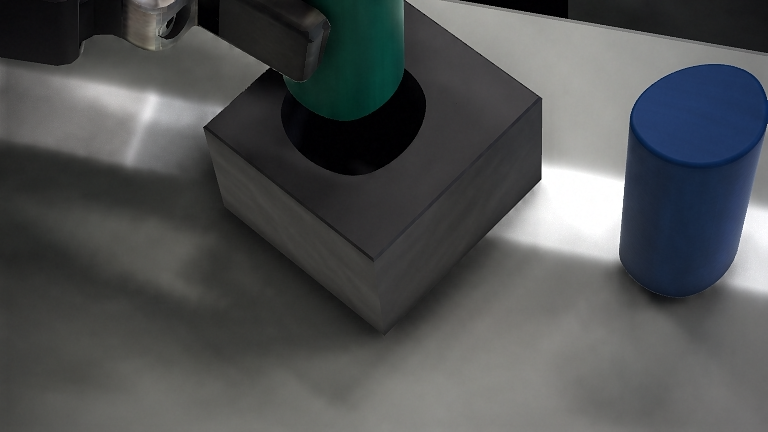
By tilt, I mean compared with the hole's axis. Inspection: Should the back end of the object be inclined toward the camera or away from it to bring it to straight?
The back end should be inclined 3° toward the camera.
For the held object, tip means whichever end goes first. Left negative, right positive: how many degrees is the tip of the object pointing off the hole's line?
-3°
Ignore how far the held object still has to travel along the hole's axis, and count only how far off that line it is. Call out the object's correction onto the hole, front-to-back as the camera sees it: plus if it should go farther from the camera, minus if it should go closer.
-7 mm
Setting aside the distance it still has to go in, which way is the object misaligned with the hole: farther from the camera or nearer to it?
Farther
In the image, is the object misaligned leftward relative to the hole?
Yes
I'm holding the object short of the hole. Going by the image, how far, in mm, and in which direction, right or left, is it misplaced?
1 mm, left
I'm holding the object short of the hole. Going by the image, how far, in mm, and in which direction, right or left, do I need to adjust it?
1 mm, right
